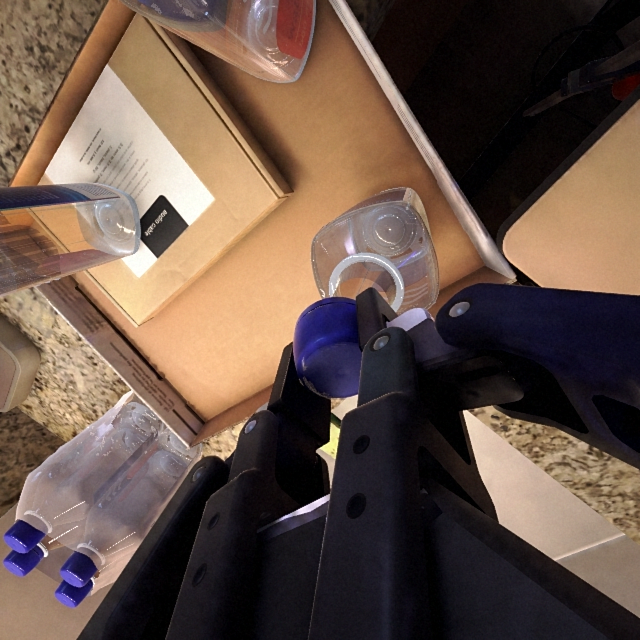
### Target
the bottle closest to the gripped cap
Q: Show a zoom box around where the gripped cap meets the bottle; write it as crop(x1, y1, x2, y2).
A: crop(280, 240, 450, 410)
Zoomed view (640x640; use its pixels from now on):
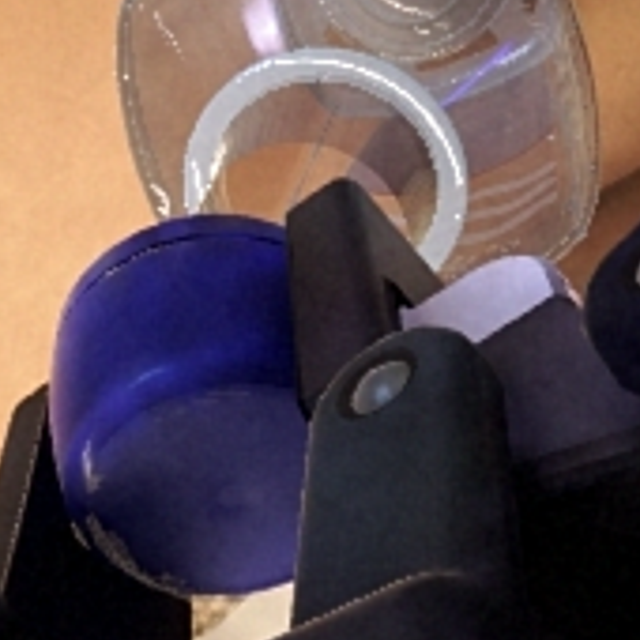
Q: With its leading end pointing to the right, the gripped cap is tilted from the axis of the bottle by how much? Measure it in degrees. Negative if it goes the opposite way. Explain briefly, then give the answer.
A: Leading end at (206, 336)
20 mm back along its center line: (229, 481)
If it were straight, that would be at (156, 440)
The difference has a component of 84.1 px to the right
At about 11.92 px/mm, that's 84.1 / 11.92 = 7.1 mm
Its rear end leans asin(7.1 / 20) = 21° that way, so its leading end points to the left
So: -21
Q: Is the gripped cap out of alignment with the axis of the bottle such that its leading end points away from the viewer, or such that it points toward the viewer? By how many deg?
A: 5 degrees toward
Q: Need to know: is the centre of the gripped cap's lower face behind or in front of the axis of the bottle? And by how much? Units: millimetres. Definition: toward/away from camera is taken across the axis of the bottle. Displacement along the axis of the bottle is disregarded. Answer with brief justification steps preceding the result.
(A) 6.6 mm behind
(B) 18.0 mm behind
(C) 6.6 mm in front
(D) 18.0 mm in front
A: Leading end at (206, 336), bottle at (297, 248)
Gap along the axis ≈ 13.5 mm
Pushed straight on, it lands at (233, 281)
Its miss has a component of 56.4 px away from the viewer
Scale that way ≈ 8.6 px/mm
Offset = 56.4 / 8.6 = 6.6 mm
So: A
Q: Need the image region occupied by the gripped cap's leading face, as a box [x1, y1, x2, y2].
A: [55, 209, 357, 447]
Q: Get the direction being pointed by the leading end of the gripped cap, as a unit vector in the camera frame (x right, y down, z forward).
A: [-0.06, -0.59, 0.80]
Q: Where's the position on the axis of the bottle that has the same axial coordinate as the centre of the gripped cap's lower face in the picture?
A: (276, 301)
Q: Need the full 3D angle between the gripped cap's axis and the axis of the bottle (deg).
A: 21
